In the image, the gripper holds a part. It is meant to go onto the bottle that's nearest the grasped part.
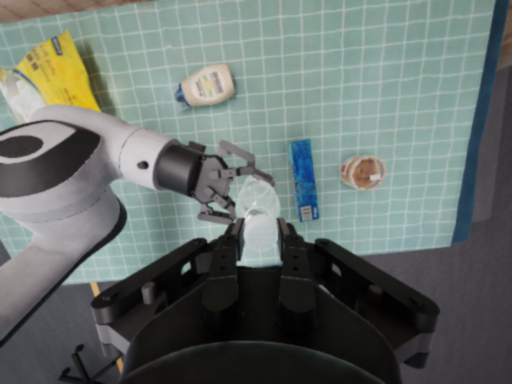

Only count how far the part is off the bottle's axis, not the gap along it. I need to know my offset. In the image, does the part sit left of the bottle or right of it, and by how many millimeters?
Right of it, 3 mm
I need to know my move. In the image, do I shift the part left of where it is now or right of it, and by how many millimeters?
Left of it, 3 mm
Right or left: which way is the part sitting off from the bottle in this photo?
right
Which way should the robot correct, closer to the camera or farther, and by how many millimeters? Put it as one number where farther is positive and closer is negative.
+2 mm
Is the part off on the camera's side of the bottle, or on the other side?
the camera's side
